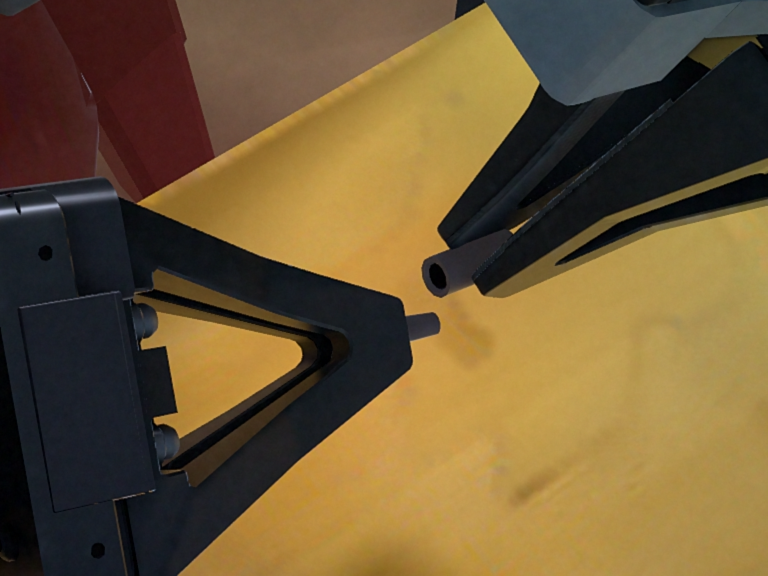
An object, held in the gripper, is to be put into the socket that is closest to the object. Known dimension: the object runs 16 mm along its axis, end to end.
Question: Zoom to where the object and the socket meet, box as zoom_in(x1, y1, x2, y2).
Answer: zoom_in(320, 230, 500, 410)
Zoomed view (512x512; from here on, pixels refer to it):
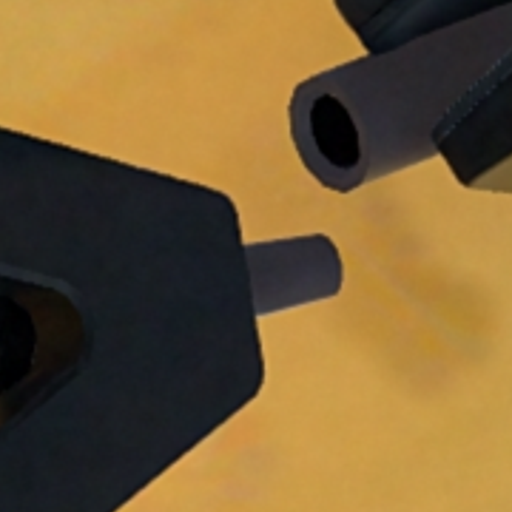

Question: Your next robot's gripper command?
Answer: Swing the object's tail end 9° down in the image and 4° toward the camera, pivoting on its leading end. Shift the object 0.0083 m up in the image and 0.0042 m toward the camera. Then push it straight in.
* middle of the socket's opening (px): (330, 134)
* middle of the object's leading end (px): (325, 265)
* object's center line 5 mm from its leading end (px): (264, 278)
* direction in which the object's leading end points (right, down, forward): [0.85, -0.16, 0.50]
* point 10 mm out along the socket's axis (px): (218, 177)
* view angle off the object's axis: 59°
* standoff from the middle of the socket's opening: 0.0014 m
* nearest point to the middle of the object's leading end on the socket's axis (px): (314, 140)
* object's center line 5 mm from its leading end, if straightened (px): (270, 287)
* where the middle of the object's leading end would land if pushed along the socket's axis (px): (340, 259)
